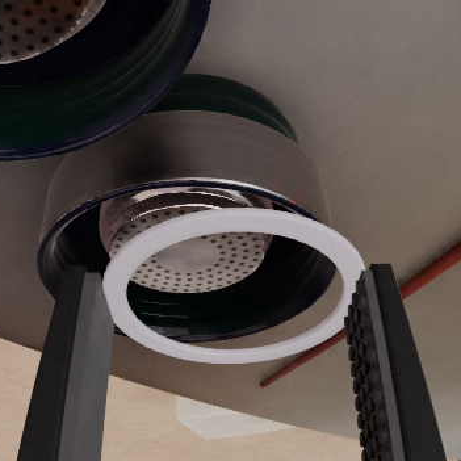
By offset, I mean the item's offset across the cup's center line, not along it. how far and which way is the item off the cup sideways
10.5 mm right

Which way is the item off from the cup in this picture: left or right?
right

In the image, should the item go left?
Yes

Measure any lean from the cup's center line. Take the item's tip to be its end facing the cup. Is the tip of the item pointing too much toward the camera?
No
